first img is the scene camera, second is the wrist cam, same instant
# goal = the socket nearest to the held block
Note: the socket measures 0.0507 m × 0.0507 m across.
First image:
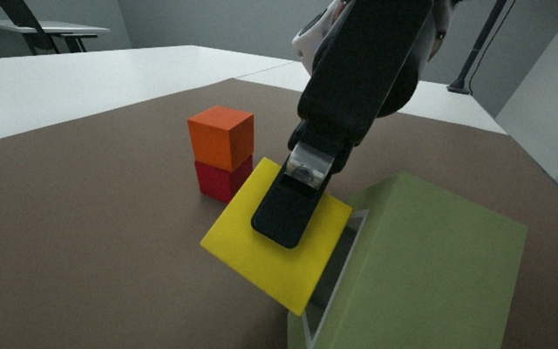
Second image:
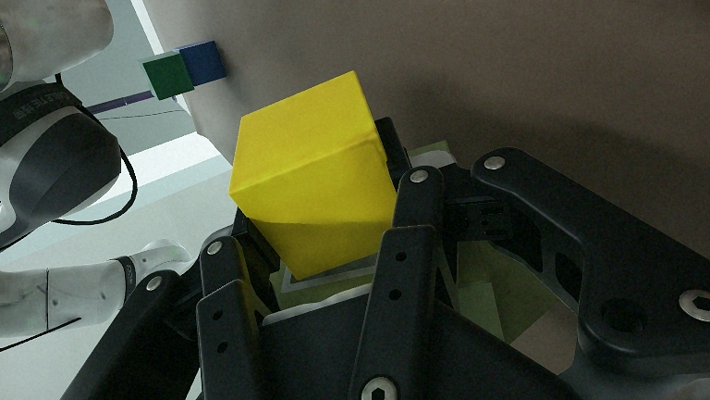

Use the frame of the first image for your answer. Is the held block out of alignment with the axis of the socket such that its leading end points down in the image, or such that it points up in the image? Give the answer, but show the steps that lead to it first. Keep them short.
Leading end at (318, 258)
30 mm back along its center line: (269, 226)
If it were straight, that would be at (267, 230)
The difference has a component of 4.7 px up in the image
At about 1.91 px/mm, that's 4.7 / 1.91 = 2.5 mm
Its back end leans asin(2.5 / 30) = 5° that way, so its leading end points down in the image
Answer: down

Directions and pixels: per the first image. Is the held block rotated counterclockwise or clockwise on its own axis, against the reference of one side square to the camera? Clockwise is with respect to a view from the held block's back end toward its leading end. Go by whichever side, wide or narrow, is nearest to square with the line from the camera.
counterclockwise

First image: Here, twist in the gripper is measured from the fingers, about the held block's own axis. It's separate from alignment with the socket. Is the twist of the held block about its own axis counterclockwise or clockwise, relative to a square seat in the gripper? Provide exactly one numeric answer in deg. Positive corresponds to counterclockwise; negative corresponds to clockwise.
2

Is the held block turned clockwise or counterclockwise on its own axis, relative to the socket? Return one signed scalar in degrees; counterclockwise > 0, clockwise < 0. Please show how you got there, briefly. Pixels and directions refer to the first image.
Across its leading end, its midline runs from (294, 304) to (338, 218)
Matched to the socket, that would run from (293, 302) to (340, 217)
So it's rolled about 9° counterclockwise
Answer: 9
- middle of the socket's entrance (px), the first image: (327, 264)
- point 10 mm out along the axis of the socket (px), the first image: (309, 254)
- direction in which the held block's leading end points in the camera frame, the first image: [0.85, 0.50, -0.18]
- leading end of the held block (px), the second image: (348, 217)
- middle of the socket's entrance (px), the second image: (351, 225)
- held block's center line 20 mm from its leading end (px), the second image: (330, 183)
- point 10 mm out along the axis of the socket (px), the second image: (342, 209)
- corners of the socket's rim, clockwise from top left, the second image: (305, 203), (403, 175), (413, 256), (289, 284)
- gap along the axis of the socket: 5.3 mm
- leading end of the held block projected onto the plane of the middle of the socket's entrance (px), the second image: (352, 225)
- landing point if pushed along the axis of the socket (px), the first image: (327, 263)
